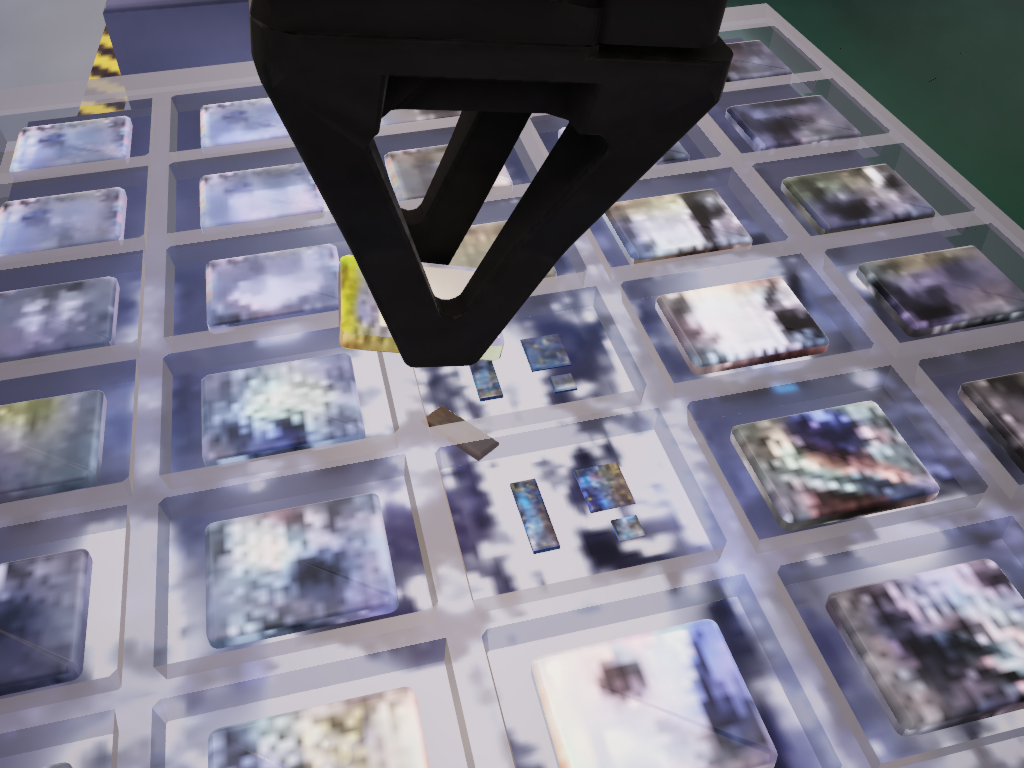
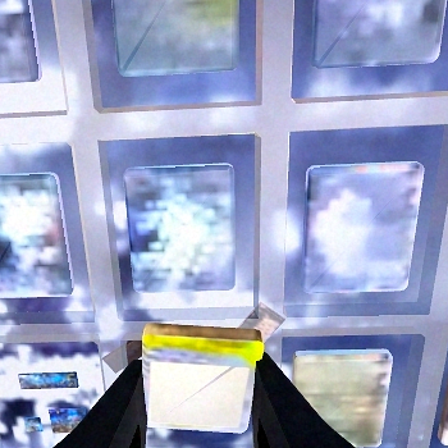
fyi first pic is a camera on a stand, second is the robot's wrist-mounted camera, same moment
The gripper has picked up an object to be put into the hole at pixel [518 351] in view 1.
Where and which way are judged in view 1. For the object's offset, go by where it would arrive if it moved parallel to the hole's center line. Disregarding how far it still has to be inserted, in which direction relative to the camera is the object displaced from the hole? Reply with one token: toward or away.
toward

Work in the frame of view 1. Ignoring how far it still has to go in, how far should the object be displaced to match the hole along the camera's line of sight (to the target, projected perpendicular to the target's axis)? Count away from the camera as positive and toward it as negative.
+1 mm

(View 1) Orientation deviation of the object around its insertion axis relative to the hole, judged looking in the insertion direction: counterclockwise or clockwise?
clockwise

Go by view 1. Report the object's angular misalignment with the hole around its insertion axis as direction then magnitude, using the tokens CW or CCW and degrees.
CW 6

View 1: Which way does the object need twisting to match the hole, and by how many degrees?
Counterclockwise, 6°

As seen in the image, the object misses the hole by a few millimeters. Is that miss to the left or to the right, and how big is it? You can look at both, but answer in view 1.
To the left, 21 mm

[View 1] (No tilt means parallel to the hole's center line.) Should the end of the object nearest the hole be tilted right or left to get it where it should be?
right

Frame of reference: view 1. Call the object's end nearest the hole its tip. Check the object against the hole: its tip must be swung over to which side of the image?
Right
